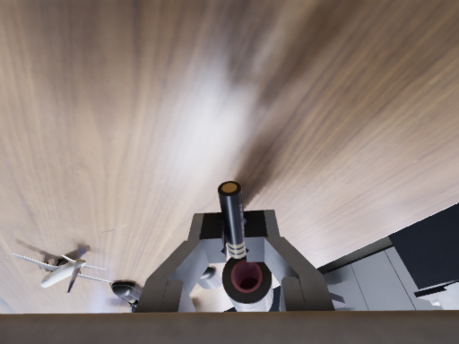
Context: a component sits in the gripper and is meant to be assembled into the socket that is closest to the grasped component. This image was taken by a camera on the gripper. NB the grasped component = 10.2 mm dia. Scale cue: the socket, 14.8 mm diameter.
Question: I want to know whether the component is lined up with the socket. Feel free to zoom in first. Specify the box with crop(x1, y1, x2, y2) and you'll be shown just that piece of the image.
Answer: crop(180, 170, 300, 290)
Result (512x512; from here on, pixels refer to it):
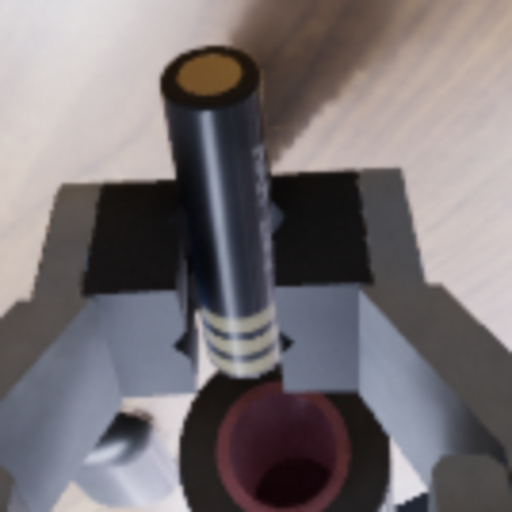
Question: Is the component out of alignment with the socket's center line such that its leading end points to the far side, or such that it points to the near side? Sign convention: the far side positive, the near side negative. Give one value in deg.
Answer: -10
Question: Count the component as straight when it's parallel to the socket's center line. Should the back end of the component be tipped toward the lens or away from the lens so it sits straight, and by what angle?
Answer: Toward the lens, 10°
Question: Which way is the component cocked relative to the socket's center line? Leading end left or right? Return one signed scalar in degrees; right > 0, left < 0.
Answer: -6
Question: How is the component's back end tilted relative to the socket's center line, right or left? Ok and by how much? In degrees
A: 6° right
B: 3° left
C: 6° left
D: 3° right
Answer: A
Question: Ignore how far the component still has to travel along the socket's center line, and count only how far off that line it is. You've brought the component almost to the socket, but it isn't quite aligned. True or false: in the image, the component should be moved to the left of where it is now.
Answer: False
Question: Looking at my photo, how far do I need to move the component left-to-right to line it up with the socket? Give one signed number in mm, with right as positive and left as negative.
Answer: +1 mm
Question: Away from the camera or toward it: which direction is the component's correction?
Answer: Toward the camera.
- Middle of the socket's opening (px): (282, 448)
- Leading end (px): (246, 348)
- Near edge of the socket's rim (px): (299, 505)
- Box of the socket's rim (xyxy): [228, 393, 336, 507]
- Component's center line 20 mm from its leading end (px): (231, 241)
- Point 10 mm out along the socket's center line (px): (274, 420)
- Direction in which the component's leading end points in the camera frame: [0.11, 0.83, 0.55]
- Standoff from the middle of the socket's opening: 19 mm
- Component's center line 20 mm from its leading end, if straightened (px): (222, 270)
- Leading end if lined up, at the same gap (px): (266, 394)
